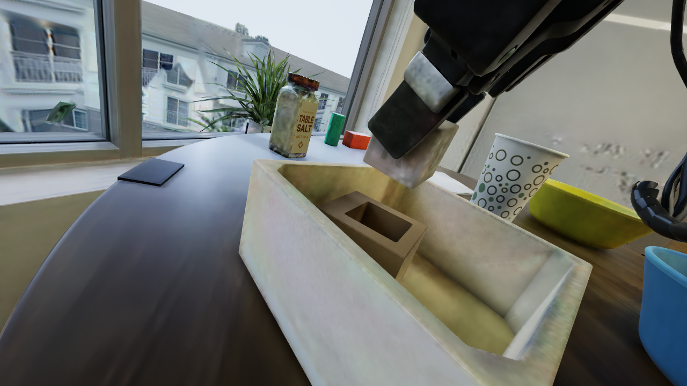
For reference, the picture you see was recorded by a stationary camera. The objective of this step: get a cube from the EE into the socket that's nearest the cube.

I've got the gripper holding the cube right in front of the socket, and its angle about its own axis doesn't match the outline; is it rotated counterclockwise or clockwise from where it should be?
It's rotated 4° clockwise from where it should be.
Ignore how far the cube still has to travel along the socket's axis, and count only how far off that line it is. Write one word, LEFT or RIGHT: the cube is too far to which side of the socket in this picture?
LEFT
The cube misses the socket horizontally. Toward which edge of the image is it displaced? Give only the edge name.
left
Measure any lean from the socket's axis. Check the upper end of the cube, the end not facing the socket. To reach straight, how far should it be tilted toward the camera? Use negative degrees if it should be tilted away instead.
-9°
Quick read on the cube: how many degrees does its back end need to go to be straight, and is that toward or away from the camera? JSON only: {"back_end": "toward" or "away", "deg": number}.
{"back_end": "away", "deg": 9}
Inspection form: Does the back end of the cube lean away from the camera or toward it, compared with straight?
The back end leans 9° toward the camera.
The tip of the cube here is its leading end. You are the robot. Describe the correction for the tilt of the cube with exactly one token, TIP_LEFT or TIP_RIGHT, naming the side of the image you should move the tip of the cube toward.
TIP_RIGHT
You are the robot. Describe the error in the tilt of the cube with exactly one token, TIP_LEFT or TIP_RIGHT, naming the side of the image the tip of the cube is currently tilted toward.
TIP_LEFT
